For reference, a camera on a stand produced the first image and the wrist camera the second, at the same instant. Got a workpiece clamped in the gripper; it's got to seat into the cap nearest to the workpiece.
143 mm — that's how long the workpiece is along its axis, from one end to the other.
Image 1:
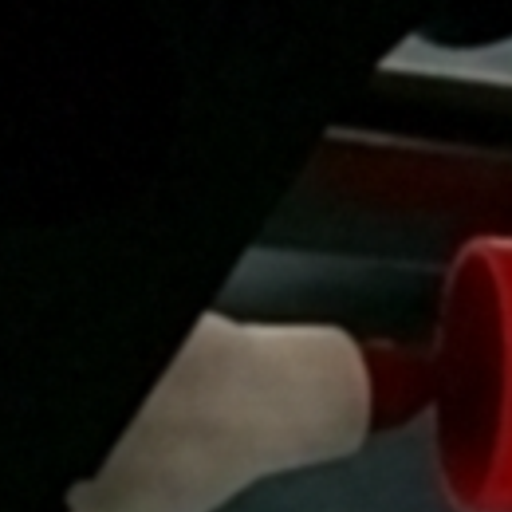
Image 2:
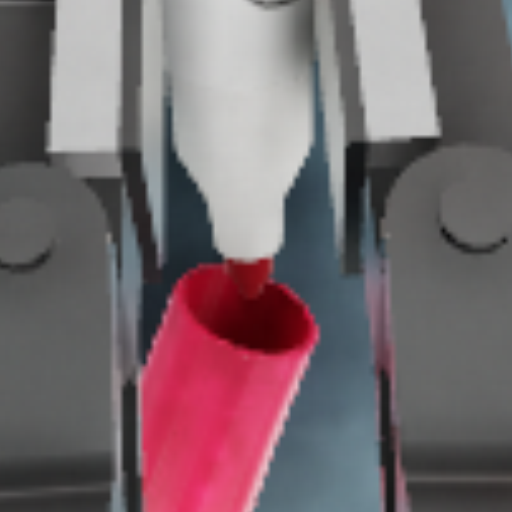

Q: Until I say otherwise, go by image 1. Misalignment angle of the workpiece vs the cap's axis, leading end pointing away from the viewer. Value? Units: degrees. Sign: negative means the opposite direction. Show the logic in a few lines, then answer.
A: If it were straight, the workpiece would be seen about 75° from end-on
It's seen about 57° from end-on
Its rear end leans 75 - 57 = 18° toward the viewer, so its leading end points away from the viewer
Answer: 18
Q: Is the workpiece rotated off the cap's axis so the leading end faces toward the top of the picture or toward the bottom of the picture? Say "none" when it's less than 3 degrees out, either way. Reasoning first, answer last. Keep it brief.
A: Leading end at (437, 381)
10 mm back along its center line: (263, 399)
If it were straight, that would be at (242, 370)
The difference has a component of 27.1 px toward the bottom of the picture
At about 20.41 px/mm, that's 27.1 / 20.41 = 1.3 mm
Its rear end leans asin(1.3 / 10) = 7° that way, so its leading end points toward the top of the picture
Answer: up
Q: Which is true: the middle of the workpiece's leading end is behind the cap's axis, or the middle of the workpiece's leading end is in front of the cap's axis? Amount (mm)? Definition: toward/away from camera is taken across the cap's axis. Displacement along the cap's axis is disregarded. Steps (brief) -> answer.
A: Image 1: leading end at (437, 381), cap at (468, 377)
Image 2: leading end at (250, 293), cap at (247, 309)
Let g be the gap along the axis, d the offset away from image 1's camera, and s the offset downward in image 1
s ≈ 0.3 mm
In image 1 it looks 1.6 mm out along the axis: 0.96 g + 0.27 d = 1.6
In image 2 it looks -0.2 mm across the axis (right is positive): 0.79 d - 0.62 s = -0.2
Solving: g = 1.7 mm, d = 0.0 mm
Answer: 0.0 mm
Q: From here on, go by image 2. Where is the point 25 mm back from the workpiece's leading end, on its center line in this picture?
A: (239, 66)
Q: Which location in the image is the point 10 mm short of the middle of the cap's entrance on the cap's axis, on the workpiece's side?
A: (279, 225)
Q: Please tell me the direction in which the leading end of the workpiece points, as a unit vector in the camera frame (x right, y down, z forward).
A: [0.06, 0.92, 0.38]
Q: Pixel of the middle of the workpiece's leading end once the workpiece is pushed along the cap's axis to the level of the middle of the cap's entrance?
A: (245, 307)
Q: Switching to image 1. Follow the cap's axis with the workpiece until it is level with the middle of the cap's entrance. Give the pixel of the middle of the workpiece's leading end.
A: (468, 382)
